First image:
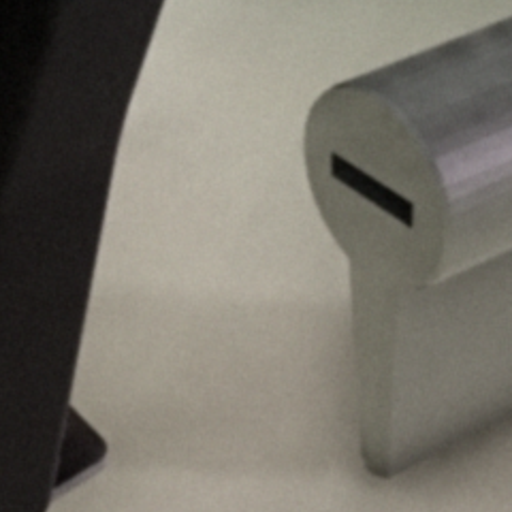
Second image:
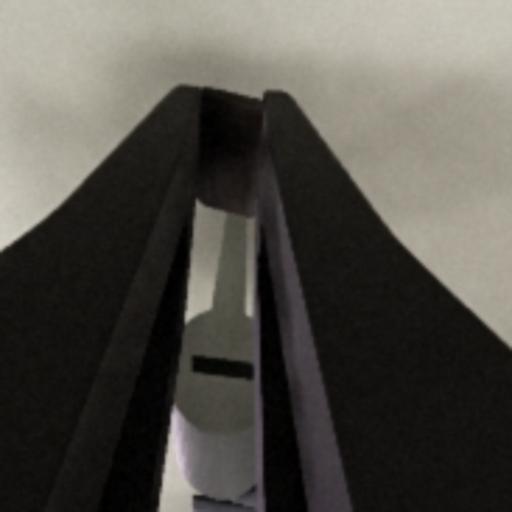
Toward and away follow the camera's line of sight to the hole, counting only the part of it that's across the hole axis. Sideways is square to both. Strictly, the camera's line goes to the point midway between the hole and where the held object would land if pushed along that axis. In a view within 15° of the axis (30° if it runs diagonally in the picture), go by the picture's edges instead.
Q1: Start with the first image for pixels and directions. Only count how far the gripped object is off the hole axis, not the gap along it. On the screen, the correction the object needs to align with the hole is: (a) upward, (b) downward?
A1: (a) upward
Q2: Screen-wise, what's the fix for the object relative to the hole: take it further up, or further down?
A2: Take it further up on the screen.
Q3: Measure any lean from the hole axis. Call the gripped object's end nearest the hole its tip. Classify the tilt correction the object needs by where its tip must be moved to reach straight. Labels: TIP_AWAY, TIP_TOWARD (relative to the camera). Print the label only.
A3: TIP_AWAY
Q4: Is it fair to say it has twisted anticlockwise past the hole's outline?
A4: No
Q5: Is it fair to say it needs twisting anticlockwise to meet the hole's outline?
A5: Yes
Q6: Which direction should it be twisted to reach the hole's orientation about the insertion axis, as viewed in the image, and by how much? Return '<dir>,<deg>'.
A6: counterclockwise,13
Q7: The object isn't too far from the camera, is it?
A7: Yes, it is.
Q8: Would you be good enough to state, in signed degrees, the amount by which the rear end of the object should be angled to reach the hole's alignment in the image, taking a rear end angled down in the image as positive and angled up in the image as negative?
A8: -6°
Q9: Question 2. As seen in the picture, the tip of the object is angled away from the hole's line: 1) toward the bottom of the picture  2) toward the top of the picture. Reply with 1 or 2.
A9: 2
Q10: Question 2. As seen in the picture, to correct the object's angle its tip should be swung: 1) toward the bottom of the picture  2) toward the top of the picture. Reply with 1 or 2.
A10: 1
